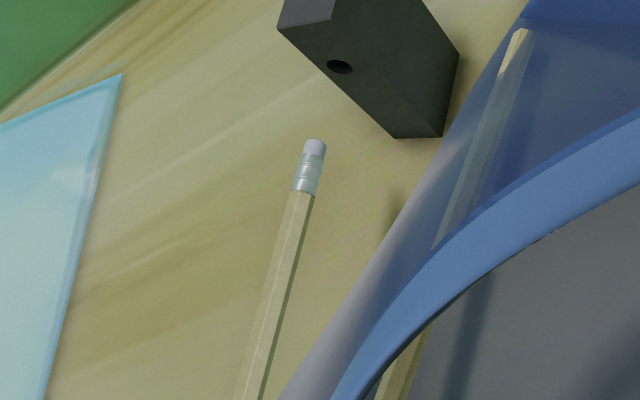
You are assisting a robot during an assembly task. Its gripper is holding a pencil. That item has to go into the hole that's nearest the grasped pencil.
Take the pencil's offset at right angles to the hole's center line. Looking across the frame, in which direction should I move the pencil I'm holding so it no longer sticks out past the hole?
To the right.
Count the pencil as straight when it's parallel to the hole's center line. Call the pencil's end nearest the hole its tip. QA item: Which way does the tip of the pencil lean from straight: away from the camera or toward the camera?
The tip leans 4° away from the camera.
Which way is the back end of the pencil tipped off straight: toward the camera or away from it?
The back end is tipped toward the camera.
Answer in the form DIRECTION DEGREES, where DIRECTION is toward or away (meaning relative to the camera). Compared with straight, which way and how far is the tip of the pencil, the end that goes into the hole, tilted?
away 4
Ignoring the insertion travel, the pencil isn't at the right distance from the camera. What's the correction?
Bring it closer to the camera.
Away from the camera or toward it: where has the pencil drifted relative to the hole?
Away from it
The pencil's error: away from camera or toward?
Away from the camera.
